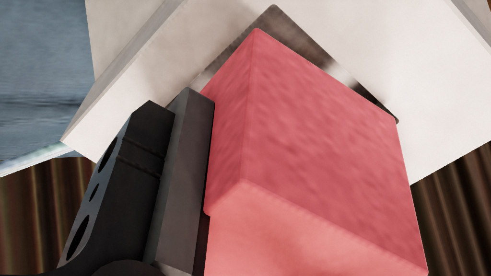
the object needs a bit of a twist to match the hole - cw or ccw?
cw
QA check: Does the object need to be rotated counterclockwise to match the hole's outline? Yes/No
No
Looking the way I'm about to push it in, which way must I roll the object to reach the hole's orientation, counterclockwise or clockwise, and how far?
Clockwise, 7°.
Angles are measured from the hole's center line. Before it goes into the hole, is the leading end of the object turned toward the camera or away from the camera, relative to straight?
toward
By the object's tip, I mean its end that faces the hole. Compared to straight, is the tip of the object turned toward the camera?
Yes
